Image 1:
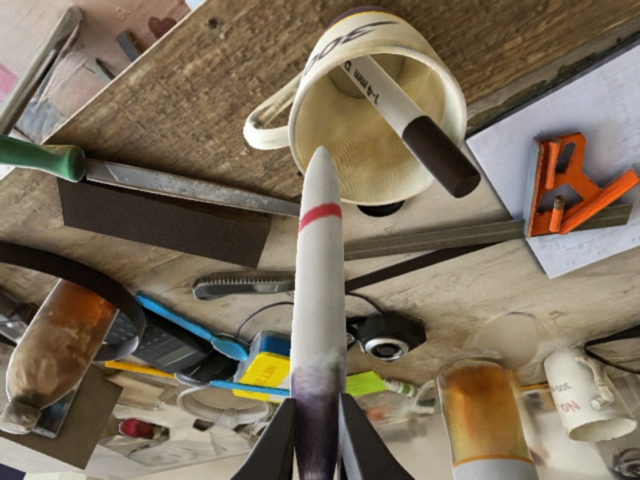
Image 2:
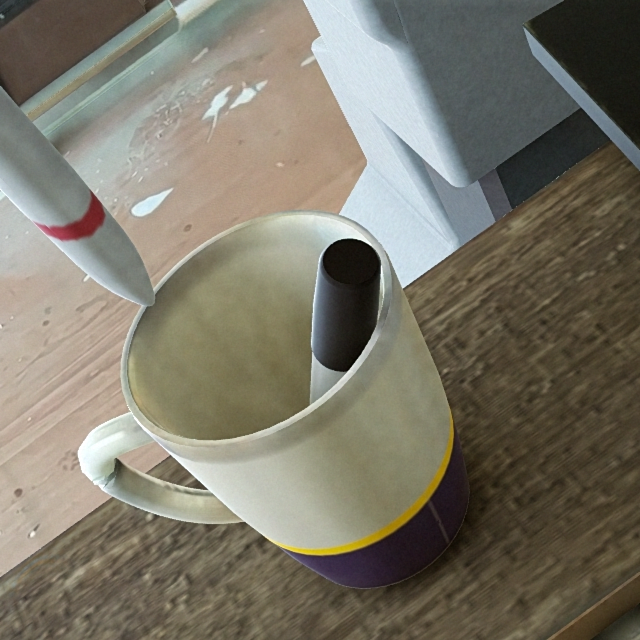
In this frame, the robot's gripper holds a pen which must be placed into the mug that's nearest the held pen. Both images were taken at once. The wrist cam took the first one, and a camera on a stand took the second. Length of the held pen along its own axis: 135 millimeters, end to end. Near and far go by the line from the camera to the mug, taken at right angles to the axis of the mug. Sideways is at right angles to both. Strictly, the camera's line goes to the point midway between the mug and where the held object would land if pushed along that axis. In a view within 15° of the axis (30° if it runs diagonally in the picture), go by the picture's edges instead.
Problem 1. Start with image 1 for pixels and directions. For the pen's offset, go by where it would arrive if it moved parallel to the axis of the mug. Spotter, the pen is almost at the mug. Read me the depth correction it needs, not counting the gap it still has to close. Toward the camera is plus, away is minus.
-5.8 mm
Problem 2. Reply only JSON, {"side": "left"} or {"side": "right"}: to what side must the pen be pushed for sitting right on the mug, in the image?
{"side": "right"}
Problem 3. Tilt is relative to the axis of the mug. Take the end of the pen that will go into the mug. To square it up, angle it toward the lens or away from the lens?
Away from the lens
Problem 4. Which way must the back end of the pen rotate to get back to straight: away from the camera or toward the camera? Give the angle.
Toward the camera, 6°
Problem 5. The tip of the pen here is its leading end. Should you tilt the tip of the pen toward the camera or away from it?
away
